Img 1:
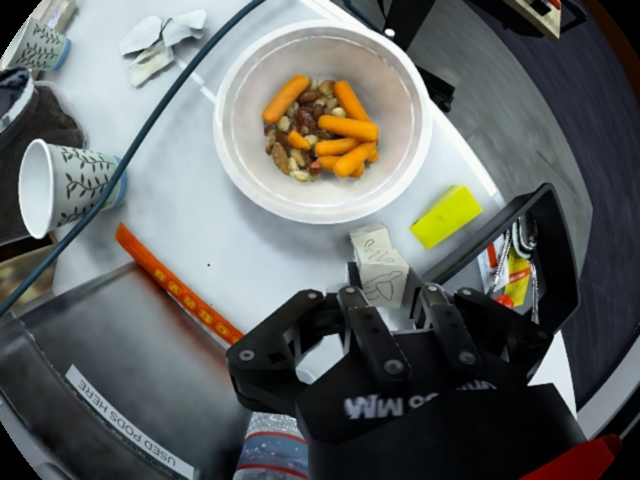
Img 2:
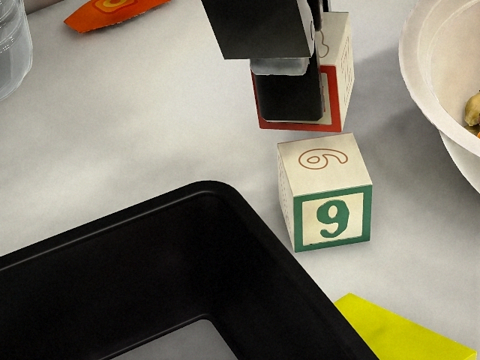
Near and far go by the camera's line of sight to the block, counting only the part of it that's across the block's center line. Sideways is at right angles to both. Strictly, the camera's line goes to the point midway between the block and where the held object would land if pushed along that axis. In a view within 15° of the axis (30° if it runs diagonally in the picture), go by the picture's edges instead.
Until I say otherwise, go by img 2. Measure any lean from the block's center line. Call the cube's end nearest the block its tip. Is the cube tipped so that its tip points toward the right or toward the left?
Its tip points toward the right.

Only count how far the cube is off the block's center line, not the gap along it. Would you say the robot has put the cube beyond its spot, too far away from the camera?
Yes

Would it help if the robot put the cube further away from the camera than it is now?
No

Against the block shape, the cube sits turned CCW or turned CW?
CW

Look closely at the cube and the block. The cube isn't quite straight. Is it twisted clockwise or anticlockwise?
clockwise

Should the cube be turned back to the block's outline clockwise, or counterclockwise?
counterclockwise

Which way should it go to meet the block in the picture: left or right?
Right

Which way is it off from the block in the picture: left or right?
Left

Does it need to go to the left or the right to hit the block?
right
